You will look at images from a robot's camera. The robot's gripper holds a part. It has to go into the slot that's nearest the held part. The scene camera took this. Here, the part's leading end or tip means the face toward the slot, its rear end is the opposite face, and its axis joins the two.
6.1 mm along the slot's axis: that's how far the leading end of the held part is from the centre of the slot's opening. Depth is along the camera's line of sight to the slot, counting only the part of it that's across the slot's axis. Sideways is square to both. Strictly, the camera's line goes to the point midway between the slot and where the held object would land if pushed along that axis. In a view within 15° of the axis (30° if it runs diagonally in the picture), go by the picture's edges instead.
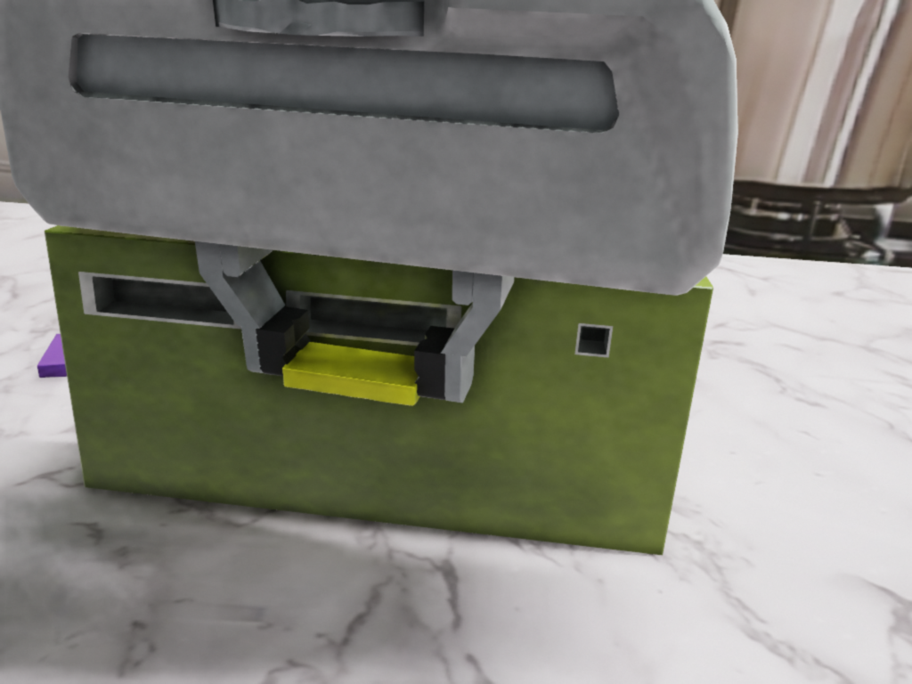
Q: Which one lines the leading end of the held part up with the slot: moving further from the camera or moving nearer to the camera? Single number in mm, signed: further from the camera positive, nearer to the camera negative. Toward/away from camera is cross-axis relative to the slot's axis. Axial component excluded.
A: -9.8
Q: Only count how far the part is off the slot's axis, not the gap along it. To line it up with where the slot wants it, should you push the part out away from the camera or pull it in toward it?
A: Pull in
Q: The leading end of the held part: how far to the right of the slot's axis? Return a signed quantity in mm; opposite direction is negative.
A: 5.7
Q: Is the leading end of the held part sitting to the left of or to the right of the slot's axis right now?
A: Right
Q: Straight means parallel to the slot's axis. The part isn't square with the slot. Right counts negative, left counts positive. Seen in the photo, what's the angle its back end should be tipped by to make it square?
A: -4°
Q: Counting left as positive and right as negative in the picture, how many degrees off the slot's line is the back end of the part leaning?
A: 4°
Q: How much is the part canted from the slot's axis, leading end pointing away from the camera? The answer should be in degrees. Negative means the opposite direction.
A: -7
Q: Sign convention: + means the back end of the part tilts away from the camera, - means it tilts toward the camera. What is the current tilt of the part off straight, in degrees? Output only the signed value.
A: +7
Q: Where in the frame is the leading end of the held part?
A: (369, 359)
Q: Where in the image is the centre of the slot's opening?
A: (372, 320)
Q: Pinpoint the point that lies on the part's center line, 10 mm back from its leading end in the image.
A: (358, 373)
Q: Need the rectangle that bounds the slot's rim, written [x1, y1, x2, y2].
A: [299, 294, 447, 345]
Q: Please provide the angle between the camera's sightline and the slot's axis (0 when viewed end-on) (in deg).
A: 24
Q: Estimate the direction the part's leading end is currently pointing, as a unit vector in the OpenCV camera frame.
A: [0.25, -0.43, 0.87]
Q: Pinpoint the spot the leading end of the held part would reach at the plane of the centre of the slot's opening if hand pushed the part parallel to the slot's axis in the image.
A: (373, 351)
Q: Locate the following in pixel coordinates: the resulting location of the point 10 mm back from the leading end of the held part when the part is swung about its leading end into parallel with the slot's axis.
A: (361, 371)
